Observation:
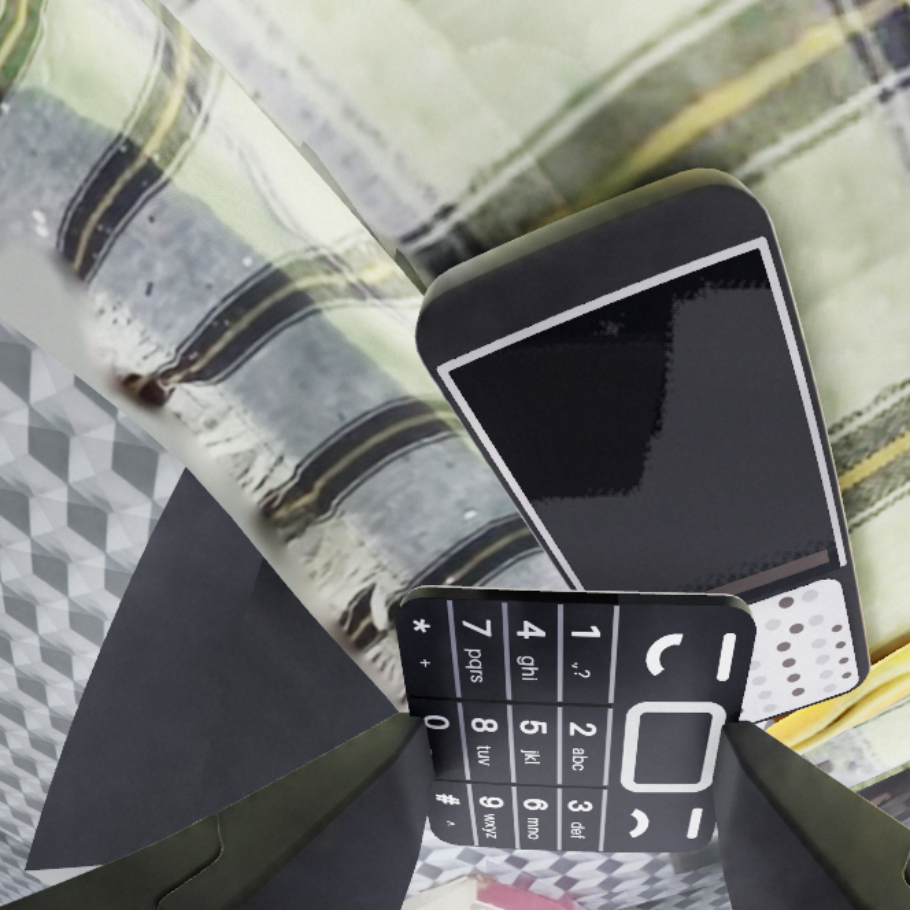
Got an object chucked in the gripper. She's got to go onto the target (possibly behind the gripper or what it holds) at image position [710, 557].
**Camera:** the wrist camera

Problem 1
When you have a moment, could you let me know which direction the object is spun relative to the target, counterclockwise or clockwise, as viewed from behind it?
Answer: Clockwise
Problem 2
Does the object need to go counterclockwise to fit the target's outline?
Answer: Yes
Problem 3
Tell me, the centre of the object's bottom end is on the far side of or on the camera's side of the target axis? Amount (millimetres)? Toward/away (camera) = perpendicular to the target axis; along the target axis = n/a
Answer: Camera's side, 7 mm
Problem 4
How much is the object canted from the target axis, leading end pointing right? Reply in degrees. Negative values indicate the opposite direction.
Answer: +2.7
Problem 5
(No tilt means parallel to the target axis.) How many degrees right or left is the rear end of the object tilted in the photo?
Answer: 2.7° left.
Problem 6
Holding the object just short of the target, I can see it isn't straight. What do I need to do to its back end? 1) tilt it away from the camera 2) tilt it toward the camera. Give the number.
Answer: 1
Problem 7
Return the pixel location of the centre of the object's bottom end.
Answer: (573, 733)
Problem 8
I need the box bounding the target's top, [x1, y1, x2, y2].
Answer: [390, 165, 876, 751]
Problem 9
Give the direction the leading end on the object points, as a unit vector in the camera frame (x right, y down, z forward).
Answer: [0.02, -0.47, 0.88]
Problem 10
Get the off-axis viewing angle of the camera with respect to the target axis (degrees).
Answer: 46.9°
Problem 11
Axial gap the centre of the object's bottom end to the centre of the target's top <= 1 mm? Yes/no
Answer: No
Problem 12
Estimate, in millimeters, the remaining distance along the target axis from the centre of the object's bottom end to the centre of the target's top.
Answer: 34 mm
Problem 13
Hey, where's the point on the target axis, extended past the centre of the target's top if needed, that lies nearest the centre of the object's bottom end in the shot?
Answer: (756, 727)
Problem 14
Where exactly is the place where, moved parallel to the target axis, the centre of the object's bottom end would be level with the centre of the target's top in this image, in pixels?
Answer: (559, 554)
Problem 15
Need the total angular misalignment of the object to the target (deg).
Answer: 15.1°
